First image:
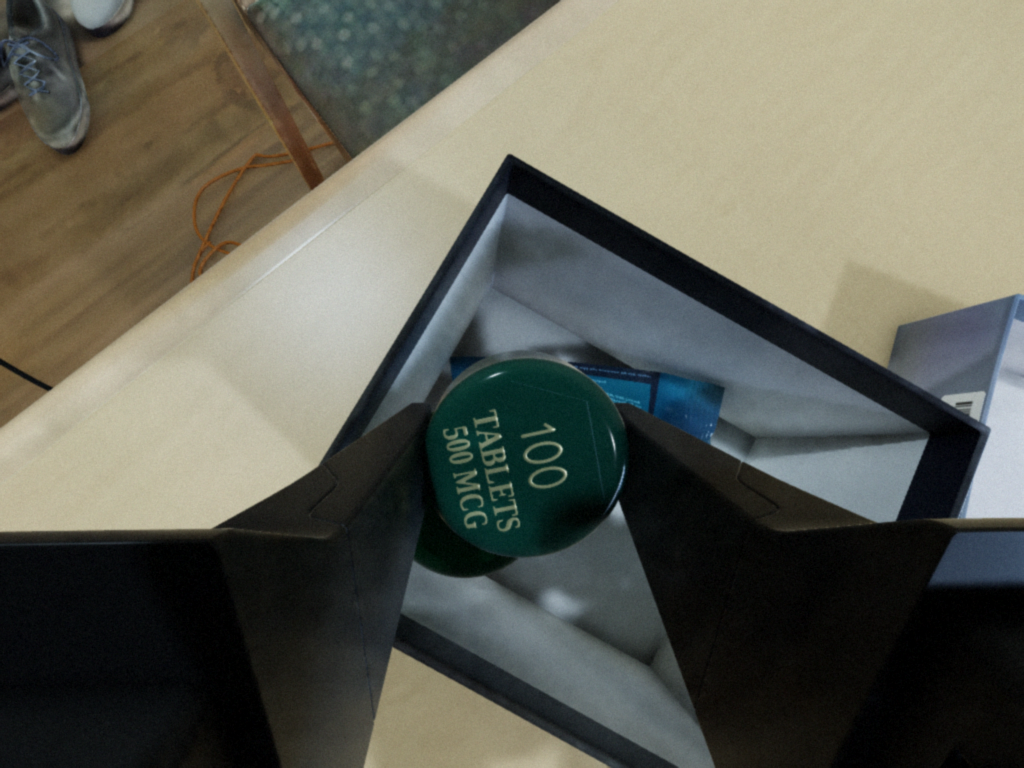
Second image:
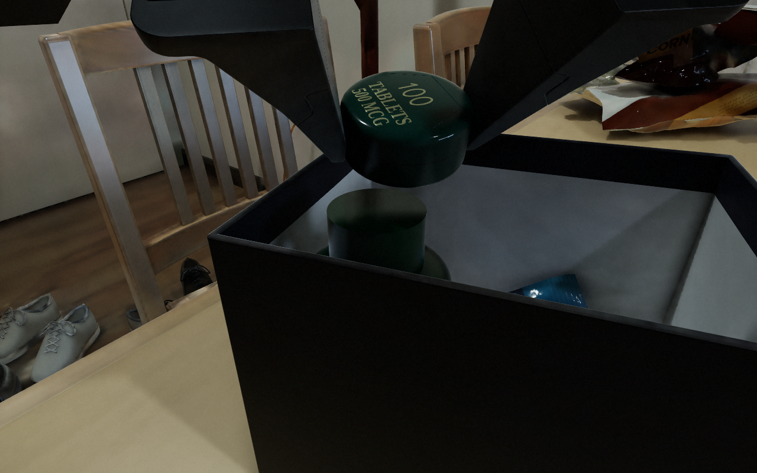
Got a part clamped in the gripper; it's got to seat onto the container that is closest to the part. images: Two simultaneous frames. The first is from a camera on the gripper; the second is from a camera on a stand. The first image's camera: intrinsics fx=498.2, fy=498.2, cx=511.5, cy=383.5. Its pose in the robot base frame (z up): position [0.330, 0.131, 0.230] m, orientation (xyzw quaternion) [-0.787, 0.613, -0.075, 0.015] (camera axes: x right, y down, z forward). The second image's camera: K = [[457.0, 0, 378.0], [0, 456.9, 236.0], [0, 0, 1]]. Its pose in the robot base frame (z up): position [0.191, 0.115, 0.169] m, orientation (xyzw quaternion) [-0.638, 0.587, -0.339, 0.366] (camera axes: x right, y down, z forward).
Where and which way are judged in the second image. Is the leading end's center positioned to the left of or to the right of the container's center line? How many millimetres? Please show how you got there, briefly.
Leading end at (403, 148), container at (376, 208)
Gap along the axis ≈ 13.6 mm
Pushed straight on, it lands at (402, 187)
Its miss has a component of 25.4 px right
Scale that way ≈ 3.07 px/mm
Offset = 25.4 / 3.07 = 8.3 mm
=> right, 8.3 mm

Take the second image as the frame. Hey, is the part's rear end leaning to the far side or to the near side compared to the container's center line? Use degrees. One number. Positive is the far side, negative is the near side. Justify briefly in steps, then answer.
If it were straight, the part would be seen about 71° from end-on
It's seen about 53° from end-on
Its rear end leans 71 - 53 = 18° to the near side, so its leading end points to the far side
=> -18

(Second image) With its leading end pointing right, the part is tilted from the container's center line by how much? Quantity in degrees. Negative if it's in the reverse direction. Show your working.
Leading end at (403, 148)
10 mm back along its center line: (405, 122)
If it were straight, that would be at (404, 118)
The difference has a component of 0.6 px right
At about 3.2 px/mm, that's 0.6 / 3.2 = 0.2 mm
Its rear end leans asin(0.2 / 10) = 1° that way, so its leading end points left
=> -1

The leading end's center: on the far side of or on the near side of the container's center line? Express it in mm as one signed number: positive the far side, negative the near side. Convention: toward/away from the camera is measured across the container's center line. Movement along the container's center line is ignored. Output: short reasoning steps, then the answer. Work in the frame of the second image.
Leading end at (403, 148), container at (376, 208)
Gap along the axis ≈ 13.6 mm
Pushed straight on, it lands at (402, 187)
Its miss has a component of 22.1 px to the far side
Scale that way ≈ 1.32 px/mm
Offset = 22.1 / 1.32 = 16.7 mm
=> 16.7
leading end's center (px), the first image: (520, 437)
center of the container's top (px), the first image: (468, 499)
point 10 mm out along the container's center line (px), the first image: (468, 504)
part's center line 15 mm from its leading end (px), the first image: (526, 460)
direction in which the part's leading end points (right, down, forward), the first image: [-0.06, -0.18, 0.98]
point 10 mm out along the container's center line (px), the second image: (376, 179)
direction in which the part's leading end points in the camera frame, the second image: [-0.01, 0.68, 0.74]
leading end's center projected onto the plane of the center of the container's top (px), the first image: (514, 438)

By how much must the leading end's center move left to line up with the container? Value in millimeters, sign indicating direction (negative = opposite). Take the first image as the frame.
11.3

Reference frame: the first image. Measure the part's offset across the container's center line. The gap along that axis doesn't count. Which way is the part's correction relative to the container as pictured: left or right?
Left
